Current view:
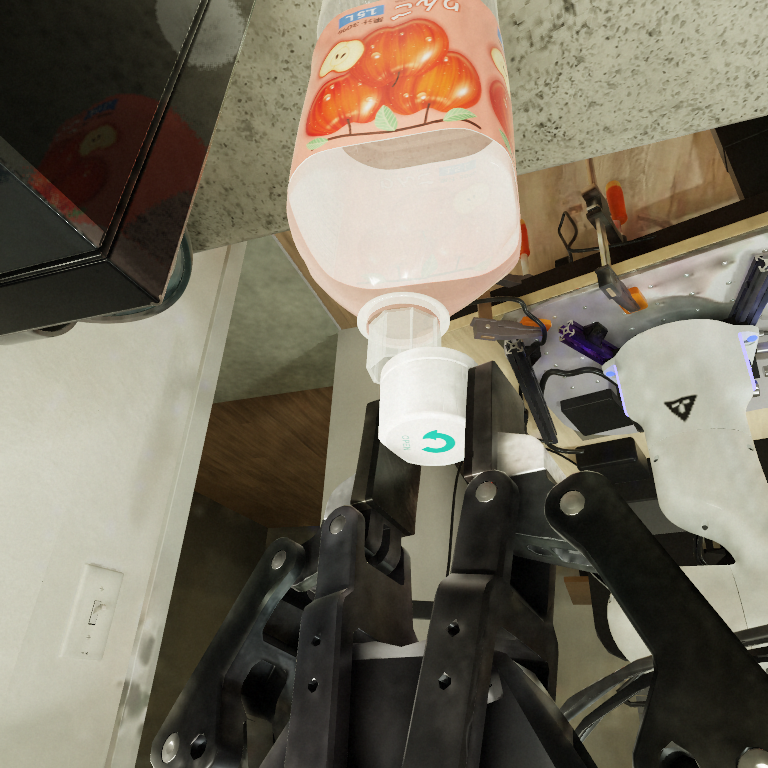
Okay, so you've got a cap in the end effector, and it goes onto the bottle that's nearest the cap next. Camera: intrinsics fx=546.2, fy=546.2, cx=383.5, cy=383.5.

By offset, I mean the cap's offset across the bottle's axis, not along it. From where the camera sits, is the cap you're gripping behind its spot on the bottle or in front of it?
In front

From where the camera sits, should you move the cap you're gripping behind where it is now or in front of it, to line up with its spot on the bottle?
Behind

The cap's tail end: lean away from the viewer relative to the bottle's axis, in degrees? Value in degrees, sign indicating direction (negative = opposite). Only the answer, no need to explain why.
-7.2

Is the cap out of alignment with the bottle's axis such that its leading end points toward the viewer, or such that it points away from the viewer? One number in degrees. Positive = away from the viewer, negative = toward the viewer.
7.2
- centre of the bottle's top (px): (404, 372)
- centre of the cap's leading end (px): (430, 377)
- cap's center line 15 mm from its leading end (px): (430, 419)
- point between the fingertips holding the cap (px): (443, 399)
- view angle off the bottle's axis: 59.4 degrees
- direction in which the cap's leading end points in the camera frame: [0.06, -0.80, 0.59]
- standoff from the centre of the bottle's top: 8.1 mm
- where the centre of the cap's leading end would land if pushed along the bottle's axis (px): (430, 355)
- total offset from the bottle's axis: 13.6 mm
